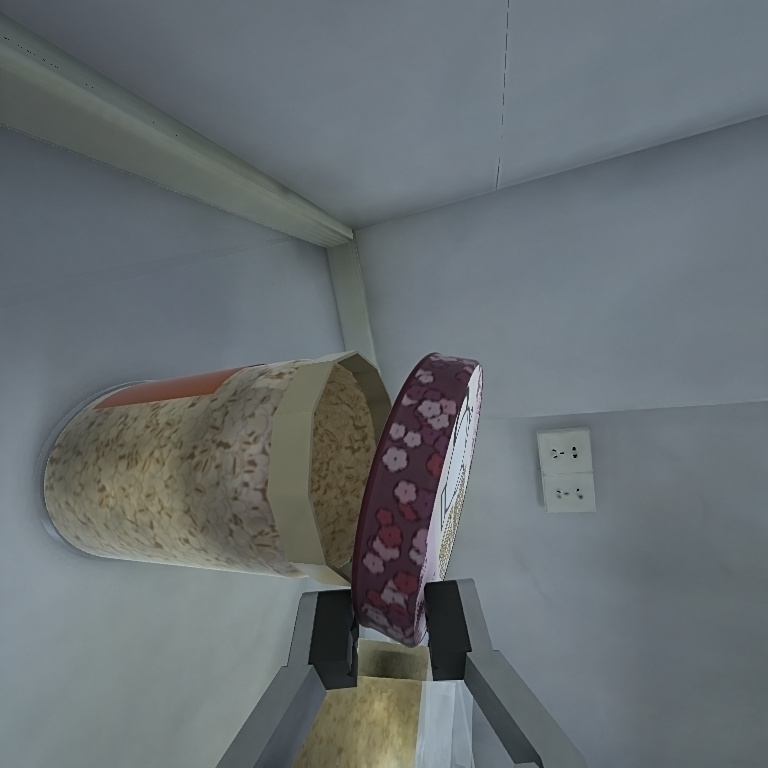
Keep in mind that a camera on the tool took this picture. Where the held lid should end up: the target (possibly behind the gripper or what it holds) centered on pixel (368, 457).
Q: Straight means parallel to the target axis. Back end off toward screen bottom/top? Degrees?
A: Toward screen bottom, 16.8°
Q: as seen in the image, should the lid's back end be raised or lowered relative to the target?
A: it should be raised.
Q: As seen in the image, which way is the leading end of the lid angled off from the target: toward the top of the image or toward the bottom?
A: top
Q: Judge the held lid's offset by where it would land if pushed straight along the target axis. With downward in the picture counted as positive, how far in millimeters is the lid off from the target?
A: +8.3 mm
